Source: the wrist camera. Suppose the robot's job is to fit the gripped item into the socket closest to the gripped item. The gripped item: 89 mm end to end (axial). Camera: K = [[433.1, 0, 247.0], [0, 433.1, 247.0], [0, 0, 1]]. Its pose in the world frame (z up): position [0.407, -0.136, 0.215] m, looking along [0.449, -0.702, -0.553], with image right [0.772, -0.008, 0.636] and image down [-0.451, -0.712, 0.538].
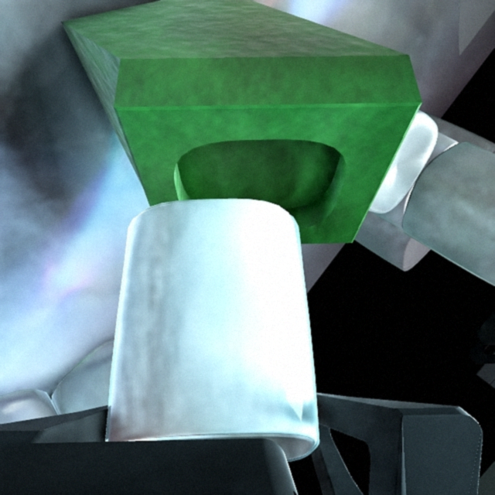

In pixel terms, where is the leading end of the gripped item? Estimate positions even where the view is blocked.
(216, 247)
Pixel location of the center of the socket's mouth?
(259, 194)
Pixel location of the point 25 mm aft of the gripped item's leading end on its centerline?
(216, 295)
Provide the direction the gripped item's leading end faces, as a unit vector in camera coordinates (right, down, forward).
[-0.04, -0.84, 0.55]
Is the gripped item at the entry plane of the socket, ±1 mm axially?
No
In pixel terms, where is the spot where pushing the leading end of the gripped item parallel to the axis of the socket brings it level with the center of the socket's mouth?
(216, 207)
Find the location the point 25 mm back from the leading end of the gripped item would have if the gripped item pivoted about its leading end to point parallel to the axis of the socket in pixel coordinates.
(216, 297)
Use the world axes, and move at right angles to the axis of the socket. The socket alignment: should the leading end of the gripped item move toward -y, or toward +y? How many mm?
10 mm +y
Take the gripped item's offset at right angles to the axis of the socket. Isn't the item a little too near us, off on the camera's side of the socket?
No
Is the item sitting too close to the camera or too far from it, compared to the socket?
Too far
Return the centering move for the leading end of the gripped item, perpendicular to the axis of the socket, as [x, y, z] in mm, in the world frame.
[14.3, 10.3, 15.6]
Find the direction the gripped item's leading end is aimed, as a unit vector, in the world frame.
[0.59, 0.21, -0.78]
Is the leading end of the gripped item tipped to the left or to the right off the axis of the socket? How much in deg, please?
0°
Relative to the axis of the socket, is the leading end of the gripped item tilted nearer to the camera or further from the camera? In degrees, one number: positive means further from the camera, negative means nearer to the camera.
7
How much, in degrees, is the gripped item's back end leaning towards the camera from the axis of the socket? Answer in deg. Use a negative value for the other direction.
7
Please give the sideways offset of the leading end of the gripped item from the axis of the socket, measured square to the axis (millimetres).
24
